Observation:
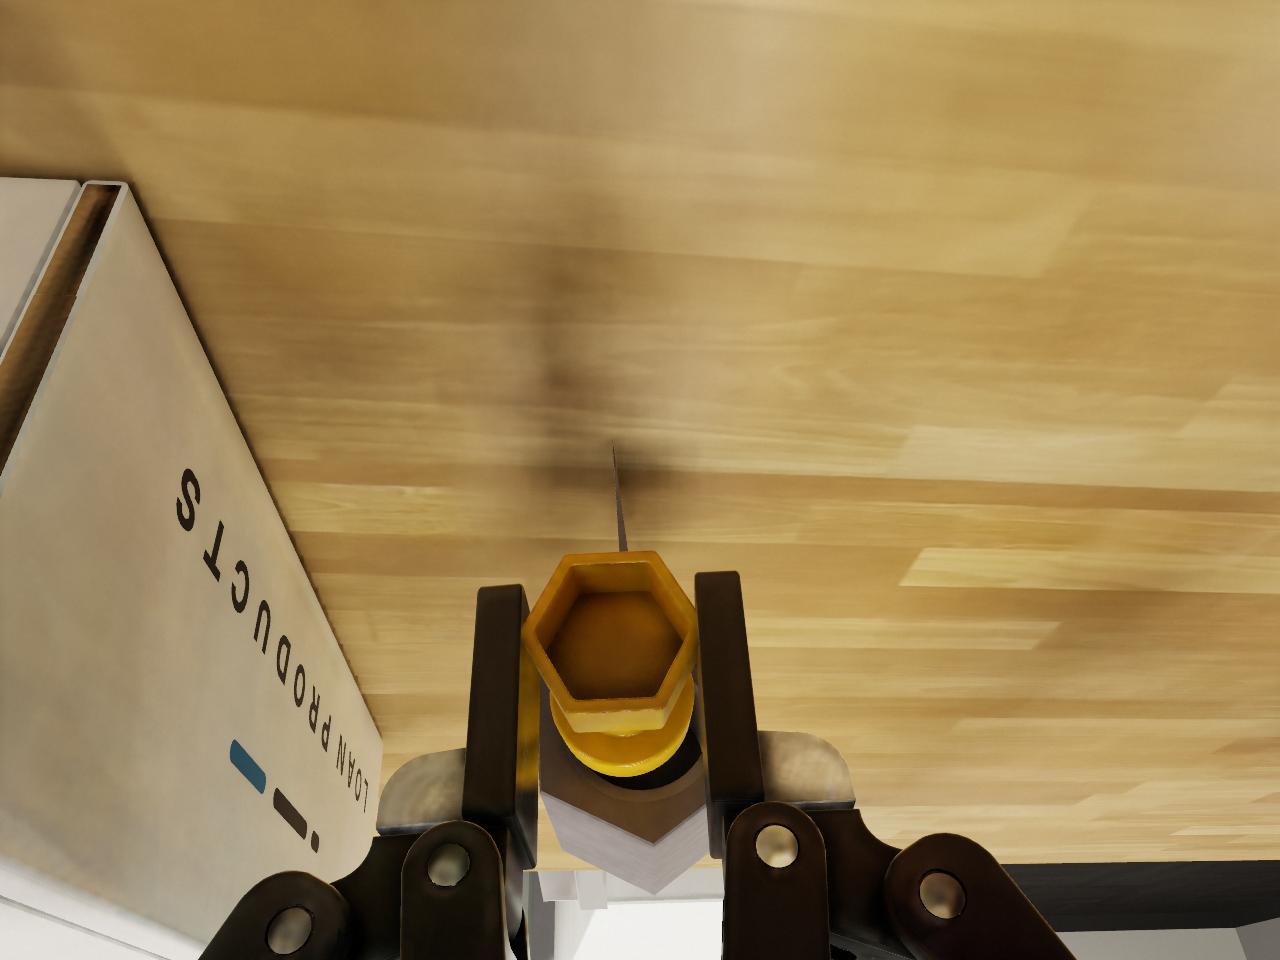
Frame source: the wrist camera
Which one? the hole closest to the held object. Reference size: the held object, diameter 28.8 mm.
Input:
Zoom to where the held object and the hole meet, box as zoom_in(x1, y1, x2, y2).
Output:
zoom_in(330, 450, 800, 920)
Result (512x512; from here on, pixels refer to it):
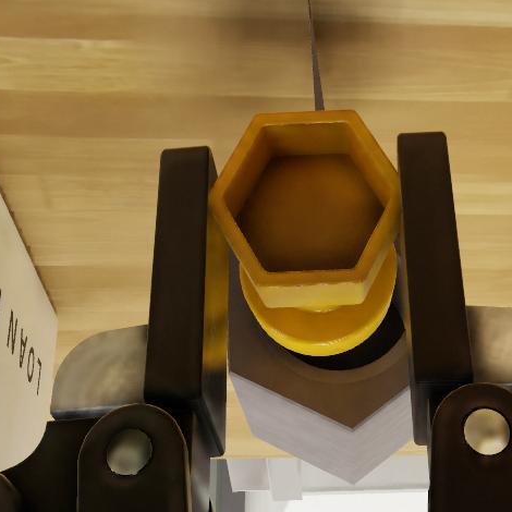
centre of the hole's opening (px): (338, 294)
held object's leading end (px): (320, 280)
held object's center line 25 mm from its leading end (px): (316, 254)
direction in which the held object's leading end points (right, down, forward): [0.01, 0.41, 0.91]
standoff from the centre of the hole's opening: 5 mm
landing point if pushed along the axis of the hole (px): (321, 289)
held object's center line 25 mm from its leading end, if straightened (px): (316, 230)
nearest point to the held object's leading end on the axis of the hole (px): (338, 286)

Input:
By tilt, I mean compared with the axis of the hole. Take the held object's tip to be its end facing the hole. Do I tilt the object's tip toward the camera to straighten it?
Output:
Yes.

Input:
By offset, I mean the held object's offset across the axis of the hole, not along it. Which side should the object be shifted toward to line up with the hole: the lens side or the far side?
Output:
the lens side

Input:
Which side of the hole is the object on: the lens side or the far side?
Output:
the far side

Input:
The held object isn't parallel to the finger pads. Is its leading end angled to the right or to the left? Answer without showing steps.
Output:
left

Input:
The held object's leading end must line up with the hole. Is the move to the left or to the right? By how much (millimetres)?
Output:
3 mm right
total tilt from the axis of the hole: 10°
